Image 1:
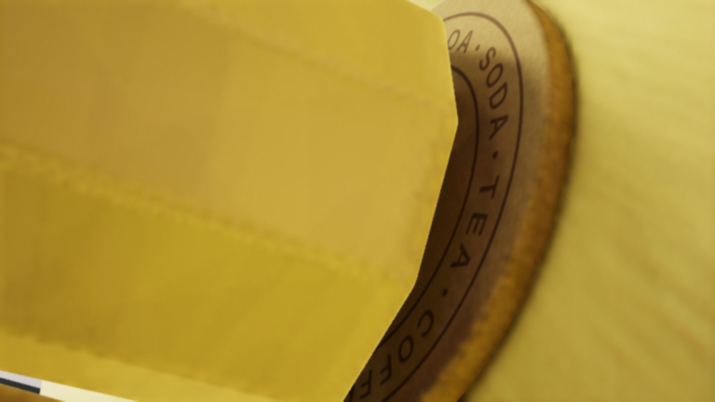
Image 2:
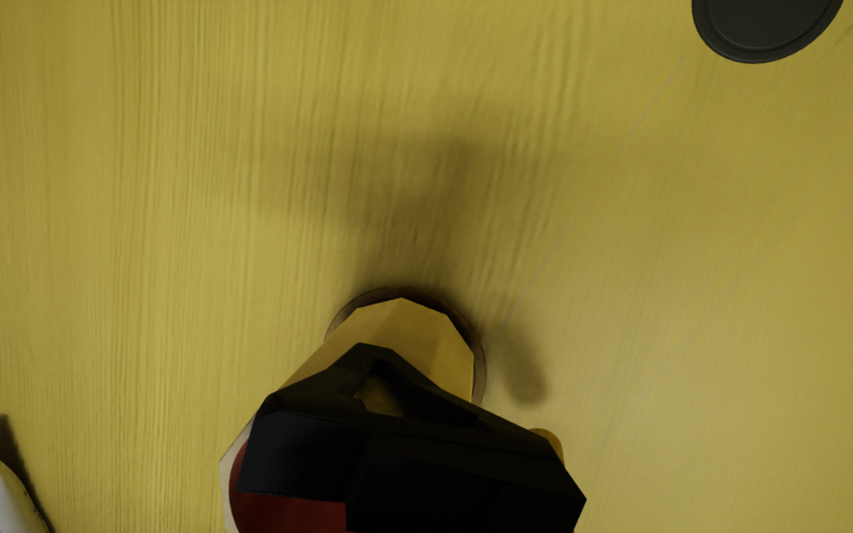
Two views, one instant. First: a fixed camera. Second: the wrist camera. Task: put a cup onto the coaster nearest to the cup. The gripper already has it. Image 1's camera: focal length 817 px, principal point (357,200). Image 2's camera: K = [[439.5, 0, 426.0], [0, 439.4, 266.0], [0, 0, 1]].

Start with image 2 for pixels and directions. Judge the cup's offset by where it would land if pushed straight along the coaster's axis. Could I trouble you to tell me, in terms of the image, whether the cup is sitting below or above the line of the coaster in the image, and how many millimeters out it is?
Above, 6 mm
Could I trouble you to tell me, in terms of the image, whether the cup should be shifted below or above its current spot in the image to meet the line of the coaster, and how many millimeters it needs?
Below, 6 mm
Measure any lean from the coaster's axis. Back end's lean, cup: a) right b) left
a
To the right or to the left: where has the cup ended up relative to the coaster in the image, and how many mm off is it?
To the right, 3 mm
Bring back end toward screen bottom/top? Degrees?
Toward screen top, 2°
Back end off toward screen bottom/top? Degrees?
Toward screen bottom, 2°
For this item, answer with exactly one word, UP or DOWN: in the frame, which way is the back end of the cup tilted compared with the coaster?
DOWN
